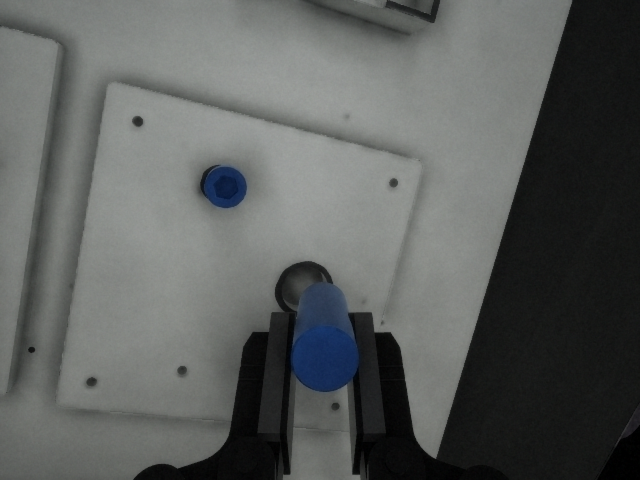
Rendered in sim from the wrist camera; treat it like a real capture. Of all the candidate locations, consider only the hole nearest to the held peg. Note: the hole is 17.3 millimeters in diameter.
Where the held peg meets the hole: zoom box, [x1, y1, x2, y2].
[250, 210, 470, 430]
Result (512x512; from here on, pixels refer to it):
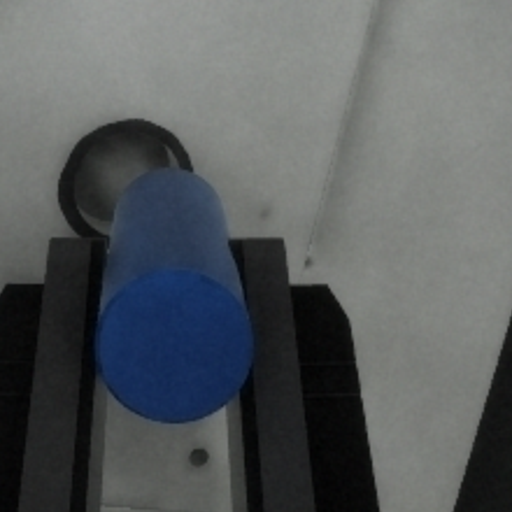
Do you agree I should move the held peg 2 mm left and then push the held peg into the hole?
No. Tilt the held peg's back end 14° right and 5° down in the image, pivoting on its leading end. Then make that move, and guide it straight in.
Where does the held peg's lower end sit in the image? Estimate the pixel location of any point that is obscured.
(169, 221)
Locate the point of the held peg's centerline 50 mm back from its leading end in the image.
(171, 347)
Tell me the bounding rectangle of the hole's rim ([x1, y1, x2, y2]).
[74, 132, 181, 238]
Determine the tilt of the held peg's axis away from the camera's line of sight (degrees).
14°
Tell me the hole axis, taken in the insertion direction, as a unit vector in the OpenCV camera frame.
[-0.24, -0.20, 0.95]
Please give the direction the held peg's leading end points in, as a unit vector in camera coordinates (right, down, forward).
[0.00, -0.12, 0.99]
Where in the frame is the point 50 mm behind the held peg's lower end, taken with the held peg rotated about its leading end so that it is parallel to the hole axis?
(288, 381)
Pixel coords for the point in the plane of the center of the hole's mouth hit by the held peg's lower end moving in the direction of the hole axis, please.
(140, 183)
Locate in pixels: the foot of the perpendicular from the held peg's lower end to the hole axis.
(155, 224)
